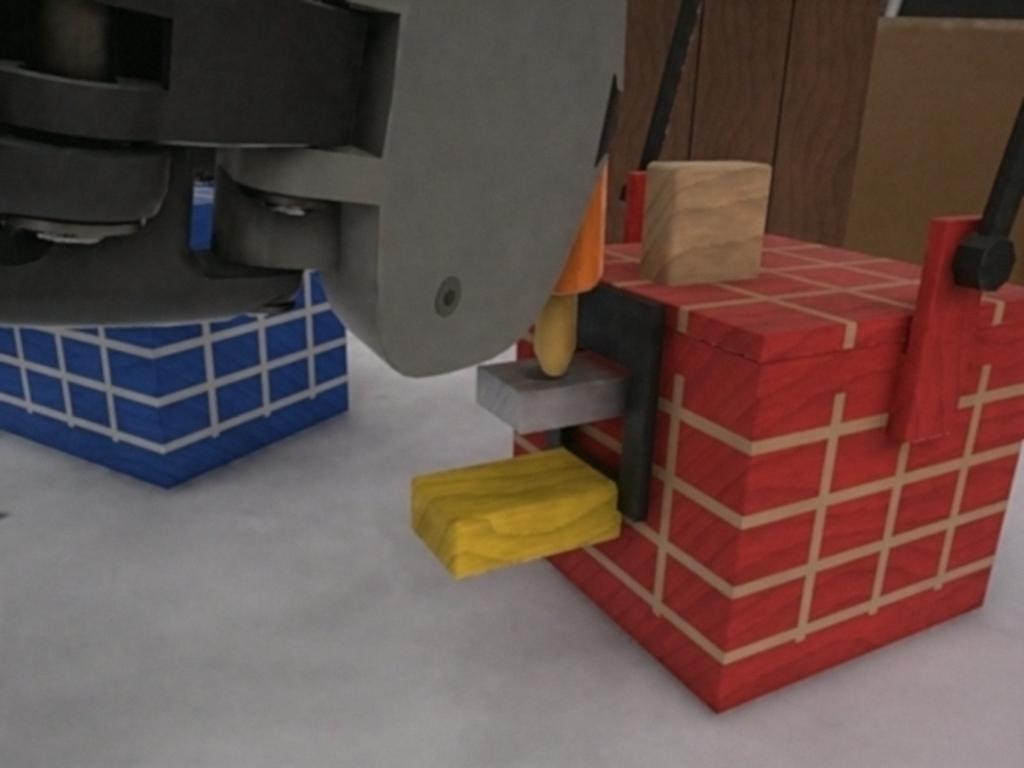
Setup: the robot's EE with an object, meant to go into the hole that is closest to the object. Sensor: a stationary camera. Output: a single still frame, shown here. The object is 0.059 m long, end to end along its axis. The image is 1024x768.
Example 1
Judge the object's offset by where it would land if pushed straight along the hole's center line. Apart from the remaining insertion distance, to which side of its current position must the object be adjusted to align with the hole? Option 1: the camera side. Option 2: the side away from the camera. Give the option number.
2
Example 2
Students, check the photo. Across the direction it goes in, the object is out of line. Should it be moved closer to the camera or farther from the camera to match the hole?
Farther
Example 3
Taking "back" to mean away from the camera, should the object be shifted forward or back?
back
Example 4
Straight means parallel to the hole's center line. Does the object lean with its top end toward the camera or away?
toward
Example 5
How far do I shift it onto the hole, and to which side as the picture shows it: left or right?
1.6 mm to the left
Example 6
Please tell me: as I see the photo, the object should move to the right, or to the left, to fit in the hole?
To the left
